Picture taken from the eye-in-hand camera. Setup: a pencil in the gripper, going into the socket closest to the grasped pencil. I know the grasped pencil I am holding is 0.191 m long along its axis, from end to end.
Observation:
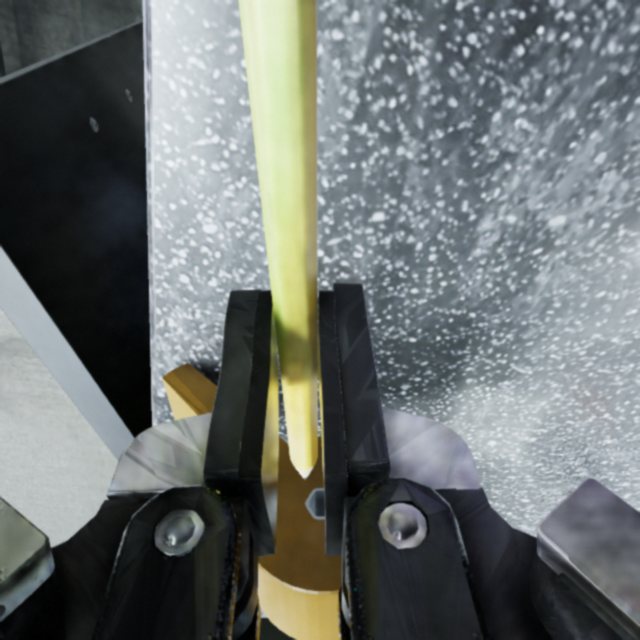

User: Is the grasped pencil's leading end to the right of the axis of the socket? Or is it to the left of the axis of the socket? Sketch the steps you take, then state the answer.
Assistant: Leading end at [305, 479], socket at [323, 503]
Gap along the axis ≈ 5.9 mm
Pushed straight in, it lands at [305, 490]
Its miss has a component of 17.4 px to the left
Scale that way ≈ 3.36 px/mm
Offset = 17.4 / 3.36 = 5.2 mm
So: left
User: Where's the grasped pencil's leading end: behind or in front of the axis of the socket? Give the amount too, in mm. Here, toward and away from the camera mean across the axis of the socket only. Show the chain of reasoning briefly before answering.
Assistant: Leading end at [305, 479], socket at [323, 503]
Gap along the axis ≈ 5.9 mm
Pushed straight in, it lands at [305, 490]
Its miss has a component of 13.3 px away from the viewer
Scale that way ≈ 3.03 px/mm
Offset = 13.3 / 3.03 = 4.4 mm
So: behind, 4.4 mm
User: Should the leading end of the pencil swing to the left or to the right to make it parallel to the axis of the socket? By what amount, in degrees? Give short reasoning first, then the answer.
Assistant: Leading end at [305, 479]
50 mm back along its center line: [300, 391]
If it were straight, that would be at [297, 350]
The difference has a component of 1.7 px to the right
At about 4.52 px/mm, that's 1.7 / 4.52 = 0.4 mm
Its rear end leans asin(0.4 / 50) = 0° that way
So: 0°
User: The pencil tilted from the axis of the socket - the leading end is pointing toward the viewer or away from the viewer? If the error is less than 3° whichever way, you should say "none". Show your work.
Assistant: If it were straight, the pencil would be seen about 34° from end-on
It's seen about 21° from end-on
Its rear end leans 34 - 21 = 13° toward the viewer, so its leading end points away from the viewer
So: away
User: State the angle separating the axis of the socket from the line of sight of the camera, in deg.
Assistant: 32°
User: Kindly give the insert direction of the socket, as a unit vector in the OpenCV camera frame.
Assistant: [0.02, 0.79, 0.61]
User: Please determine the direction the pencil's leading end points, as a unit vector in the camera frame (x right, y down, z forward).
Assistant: [0.00, 0.63, 0.78]
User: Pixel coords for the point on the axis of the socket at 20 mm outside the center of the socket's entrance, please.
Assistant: [323, 461]
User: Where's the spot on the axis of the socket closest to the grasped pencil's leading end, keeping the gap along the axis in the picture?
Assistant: [323, 491]
